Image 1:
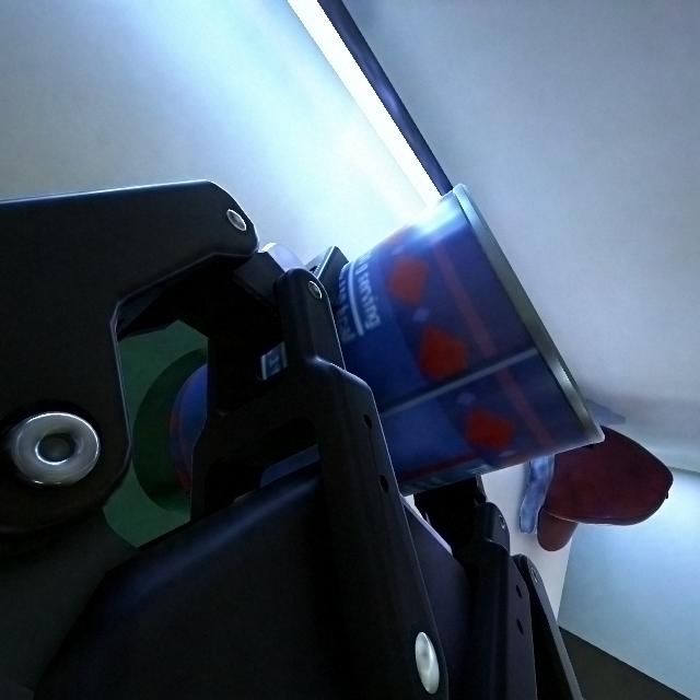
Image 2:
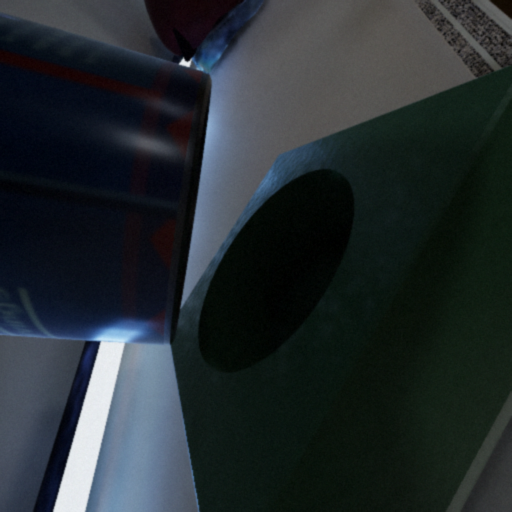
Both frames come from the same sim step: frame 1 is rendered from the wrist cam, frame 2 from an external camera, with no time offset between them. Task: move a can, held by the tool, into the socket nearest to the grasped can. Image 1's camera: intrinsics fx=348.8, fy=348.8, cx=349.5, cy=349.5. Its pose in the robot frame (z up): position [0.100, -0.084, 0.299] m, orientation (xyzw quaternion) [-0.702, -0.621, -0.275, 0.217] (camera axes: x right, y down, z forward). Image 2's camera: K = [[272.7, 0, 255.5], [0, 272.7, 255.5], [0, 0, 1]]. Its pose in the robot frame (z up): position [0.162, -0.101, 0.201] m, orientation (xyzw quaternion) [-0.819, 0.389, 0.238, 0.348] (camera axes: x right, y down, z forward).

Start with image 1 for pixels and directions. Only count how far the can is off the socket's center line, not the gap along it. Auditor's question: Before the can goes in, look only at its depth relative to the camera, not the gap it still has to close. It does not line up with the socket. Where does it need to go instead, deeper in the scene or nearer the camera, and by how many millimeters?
Deeper in the scene, 3.4 mm
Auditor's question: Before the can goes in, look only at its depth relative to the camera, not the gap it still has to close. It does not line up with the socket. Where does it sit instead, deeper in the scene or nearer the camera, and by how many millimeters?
Nearer the camera, 3.4 mm
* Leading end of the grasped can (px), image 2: (193, 217)
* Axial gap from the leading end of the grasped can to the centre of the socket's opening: 28.1 mm
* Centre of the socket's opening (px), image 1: (218, 427)
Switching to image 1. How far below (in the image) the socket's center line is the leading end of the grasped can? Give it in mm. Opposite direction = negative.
2.0
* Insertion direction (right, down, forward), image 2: [0.76, 0.51, 0.40]
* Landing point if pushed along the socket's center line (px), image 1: (211, 430)
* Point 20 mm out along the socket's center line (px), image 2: (213, 229)
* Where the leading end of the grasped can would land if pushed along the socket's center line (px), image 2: (263, 263)
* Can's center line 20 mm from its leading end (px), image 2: (121, 204)
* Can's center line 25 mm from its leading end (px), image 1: (296, 418)
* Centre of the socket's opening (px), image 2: (260, 260)
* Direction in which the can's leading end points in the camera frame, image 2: [0.96, 0.14, 0.22]
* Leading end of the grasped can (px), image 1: (254, 439)
